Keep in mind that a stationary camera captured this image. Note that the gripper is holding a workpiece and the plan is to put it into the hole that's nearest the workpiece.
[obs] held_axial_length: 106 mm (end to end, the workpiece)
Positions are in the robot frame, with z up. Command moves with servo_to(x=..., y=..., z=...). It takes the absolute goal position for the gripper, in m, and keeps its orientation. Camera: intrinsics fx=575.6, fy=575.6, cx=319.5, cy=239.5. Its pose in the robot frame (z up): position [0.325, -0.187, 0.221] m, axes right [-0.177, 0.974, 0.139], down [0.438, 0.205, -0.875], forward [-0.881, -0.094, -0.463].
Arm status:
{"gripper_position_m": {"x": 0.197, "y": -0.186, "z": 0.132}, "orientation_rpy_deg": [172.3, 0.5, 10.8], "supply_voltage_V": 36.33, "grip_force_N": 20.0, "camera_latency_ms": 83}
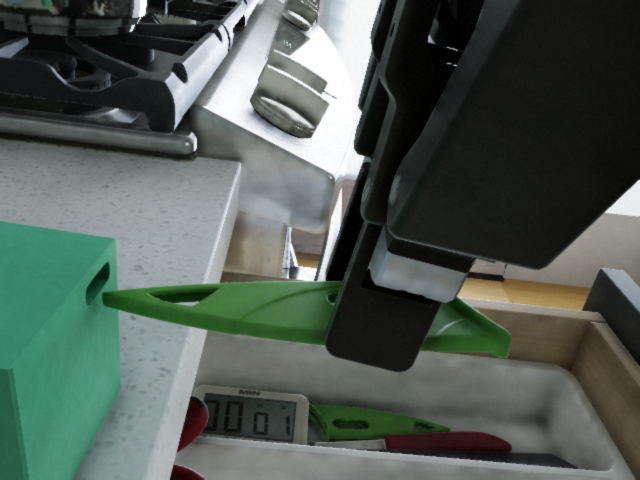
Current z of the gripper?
0.132 m
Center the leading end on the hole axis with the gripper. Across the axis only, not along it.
servo_to(x=0.197, y=-0.186, z=0.137)
